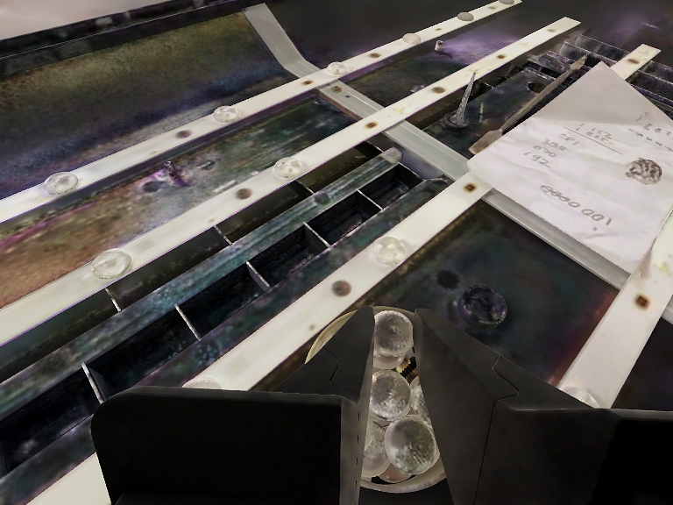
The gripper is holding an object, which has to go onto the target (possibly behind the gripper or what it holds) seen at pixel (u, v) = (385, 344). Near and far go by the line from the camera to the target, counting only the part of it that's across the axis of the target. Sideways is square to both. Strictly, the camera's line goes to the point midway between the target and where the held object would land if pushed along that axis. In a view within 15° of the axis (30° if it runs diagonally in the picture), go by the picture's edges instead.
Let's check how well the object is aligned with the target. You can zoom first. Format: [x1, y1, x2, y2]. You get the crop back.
[320, 270, 420, 370]
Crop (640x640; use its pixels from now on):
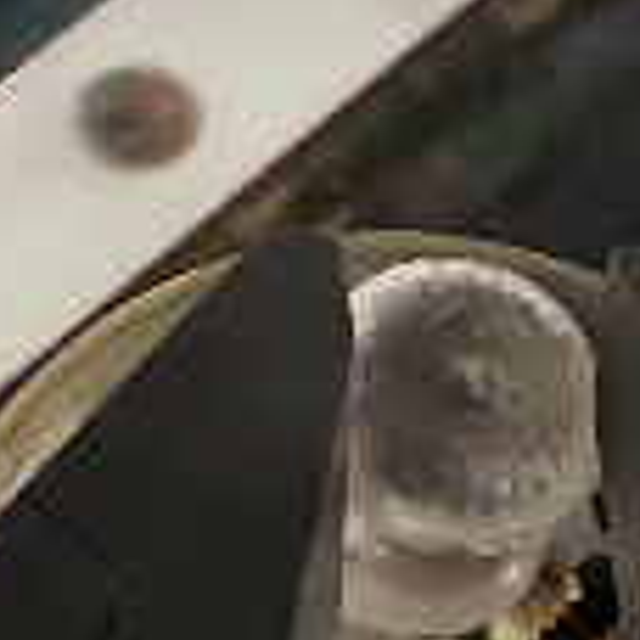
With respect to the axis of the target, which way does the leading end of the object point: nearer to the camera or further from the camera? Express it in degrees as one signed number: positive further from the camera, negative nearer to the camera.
6
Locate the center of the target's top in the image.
[421, 478]
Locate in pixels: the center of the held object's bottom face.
[453, 408]
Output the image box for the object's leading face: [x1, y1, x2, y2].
[303, 265, 604, 561]
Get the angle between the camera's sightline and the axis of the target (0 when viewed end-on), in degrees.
23°
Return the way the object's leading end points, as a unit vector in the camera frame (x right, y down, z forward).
[0.01, 0.50, 0.86]
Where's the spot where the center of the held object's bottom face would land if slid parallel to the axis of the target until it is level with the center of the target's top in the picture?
[422, 478]
